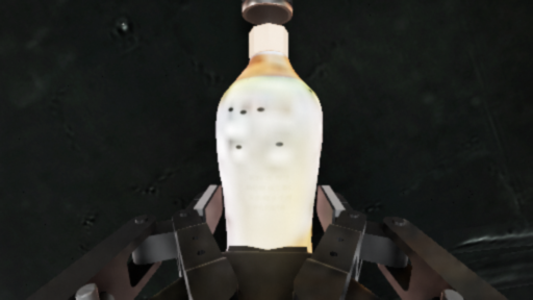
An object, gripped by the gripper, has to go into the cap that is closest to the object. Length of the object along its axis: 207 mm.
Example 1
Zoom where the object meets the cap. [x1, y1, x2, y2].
[120, 0, 350, 230]
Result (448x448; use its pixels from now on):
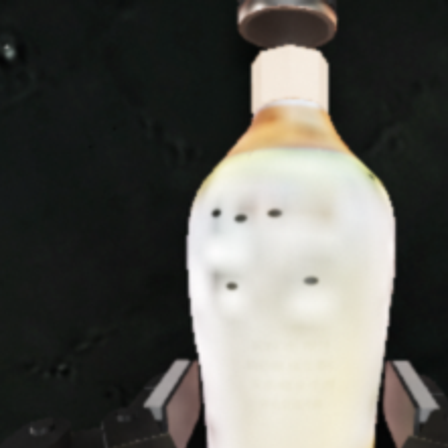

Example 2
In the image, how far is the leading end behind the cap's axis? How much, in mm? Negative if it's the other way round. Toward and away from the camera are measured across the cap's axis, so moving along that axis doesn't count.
+4.8

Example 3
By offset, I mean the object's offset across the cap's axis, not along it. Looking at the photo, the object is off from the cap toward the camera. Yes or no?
No

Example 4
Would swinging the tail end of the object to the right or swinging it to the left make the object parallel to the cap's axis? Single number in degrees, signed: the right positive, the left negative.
-1

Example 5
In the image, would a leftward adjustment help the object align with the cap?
Yes

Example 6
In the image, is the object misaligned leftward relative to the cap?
No

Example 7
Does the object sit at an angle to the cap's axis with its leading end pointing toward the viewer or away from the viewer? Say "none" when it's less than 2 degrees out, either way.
Away

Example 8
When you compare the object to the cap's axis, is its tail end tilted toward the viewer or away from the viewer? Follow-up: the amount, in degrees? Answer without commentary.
Toward, 5 degrees
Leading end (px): (290, 64)
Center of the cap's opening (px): (287, 30)
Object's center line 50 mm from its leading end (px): (290, 217)
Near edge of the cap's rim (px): (287, 9)
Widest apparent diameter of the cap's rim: 83 px
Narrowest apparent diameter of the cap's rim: 38 px
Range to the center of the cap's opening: 15.8 cm
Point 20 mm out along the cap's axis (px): (286, 97)
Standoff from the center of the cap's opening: 8.4 mm
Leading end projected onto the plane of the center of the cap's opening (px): (290, 37)
